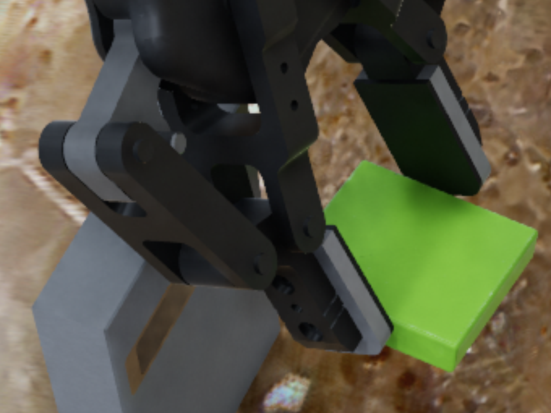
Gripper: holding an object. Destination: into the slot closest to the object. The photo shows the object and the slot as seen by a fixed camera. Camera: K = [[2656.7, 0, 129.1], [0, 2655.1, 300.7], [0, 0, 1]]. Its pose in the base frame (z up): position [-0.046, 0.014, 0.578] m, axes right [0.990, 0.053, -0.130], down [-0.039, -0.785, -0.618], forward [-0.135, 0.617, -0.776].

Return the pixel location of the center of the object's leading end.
[317, 226]
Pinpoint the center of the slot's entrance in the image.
[183, 285]
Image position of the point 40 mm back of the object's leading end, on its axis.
[464, 288]
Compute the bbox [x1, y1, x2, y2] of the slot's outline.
[135, 195, 228, 377]
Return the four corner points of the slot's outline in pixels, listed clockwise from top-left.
[223, 195], [228, 225], [141, 377], [135, 347]
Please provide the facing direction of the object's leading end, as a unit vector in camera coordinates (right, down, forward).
[-0.87, -0.39, 0.32]
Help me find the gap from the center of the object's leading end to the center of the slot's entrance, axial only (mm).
24.9 mm
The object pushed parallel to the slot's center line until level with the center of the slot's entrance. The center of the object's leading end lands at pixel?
[226, 200]
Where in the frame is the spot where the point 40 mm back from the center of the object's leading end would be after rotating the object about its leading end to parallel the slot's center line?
[469, 269]
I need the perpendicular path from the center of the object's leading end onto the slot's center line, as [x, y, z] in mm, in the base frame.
[-10.2, -24.1, -3.0]
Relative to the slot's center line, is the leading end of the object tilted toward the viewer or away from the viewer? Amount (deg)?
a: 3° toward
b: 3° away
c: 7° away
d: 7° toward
a
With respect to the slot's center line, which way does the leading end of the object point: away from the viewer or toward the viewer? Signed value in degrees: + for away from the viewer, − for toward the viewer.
-3
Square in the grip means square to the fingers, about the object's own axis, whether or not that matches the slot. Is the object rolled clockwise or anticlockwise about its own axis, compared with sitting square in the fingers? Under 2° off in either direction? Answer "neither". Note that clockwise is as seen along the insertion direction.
Clockwise
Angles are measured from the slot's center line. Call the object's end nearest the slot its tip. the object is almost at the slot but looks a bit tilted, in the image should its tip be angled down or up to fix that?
its tip should be angled down.
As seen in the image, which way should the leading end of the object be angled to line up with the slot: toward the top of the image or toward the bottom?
bottom
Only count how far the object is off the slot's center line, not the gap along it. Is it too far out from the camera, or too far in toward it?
Too far out from the camera, 12.7 mm.
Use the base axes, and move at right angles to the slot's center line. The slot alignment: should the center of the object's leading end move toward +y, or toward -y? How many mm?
-y, 24.1 mm
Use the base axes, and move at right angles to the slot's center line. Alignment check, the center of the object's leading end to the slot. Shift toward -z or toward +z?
-z
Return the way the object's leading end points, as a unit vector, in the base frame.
[-0.89, 0.45, 0.11]
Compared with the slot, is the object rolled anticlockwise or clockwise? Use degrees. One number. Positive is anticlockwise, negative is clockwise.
-10
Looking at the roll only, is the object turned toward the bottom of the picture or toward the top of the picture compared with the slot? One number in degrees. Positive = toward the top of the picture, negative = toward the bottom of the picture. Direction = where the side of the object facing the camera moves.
+10
